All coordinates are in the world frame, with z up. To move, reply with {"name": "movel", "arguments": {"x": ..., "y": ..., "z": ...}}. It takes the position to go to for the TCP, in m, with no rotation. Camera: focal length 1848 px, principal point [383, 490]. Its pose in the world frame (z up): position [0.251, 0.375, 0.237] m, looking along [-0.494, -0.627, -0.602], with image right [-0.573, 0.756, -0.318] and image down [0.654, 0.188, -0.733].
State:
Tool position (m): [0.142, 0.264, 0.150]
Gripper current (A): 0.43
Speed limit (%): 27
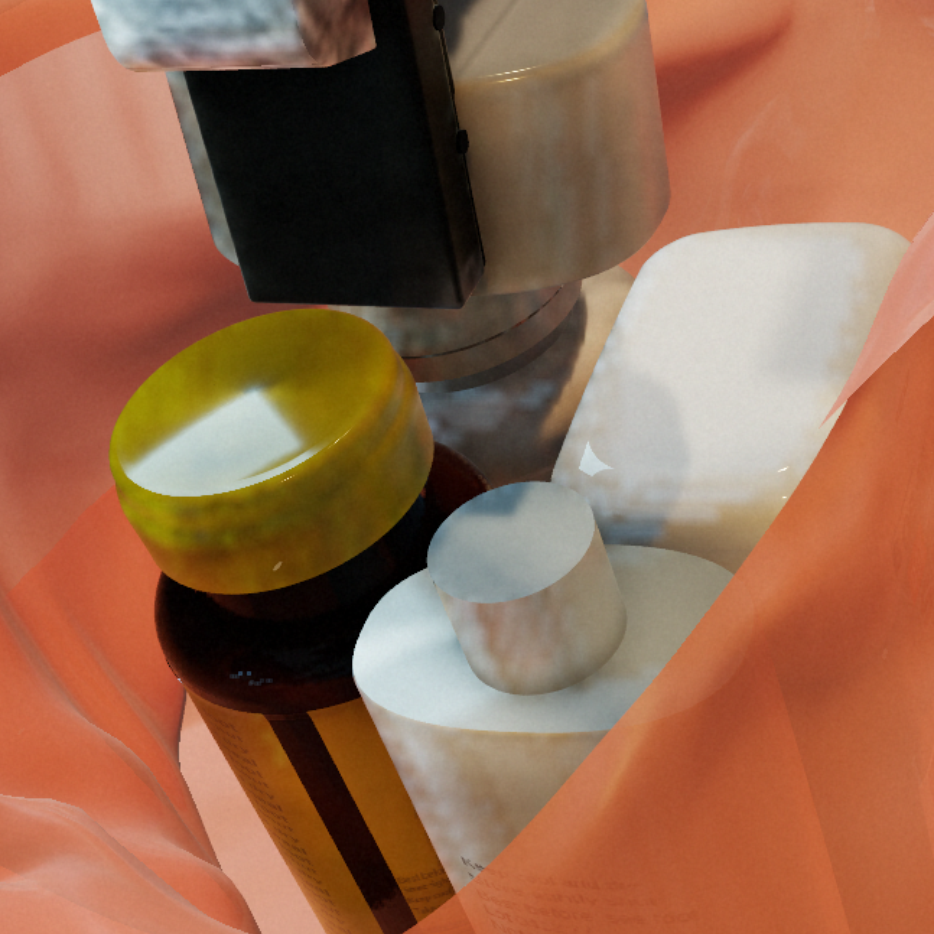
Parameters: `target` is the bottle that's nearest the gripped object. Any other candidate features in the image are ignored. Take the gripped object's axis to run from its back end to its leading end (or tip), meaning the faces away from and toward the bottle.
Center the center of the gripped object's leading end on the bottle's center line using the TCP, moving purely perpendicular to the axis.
{"name": "movel", "arguments": {"x": 0.151, "y": 0.267, "z": 0.150}}
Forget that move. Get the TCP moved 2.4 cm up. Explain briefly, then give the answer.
Now at [0.142, 0.264, 0.150]
Move by [0.000, 0.000, 0.024]
x: 0.142 + 0.000 = 0.142
y: 0.264 + 0.000 = 0.264
z: 0.150 + 0.024 = 0.174
=> {"name": "movel", "arguments": {"x": 0.142, "y": 0.264, "z": 0.174}}
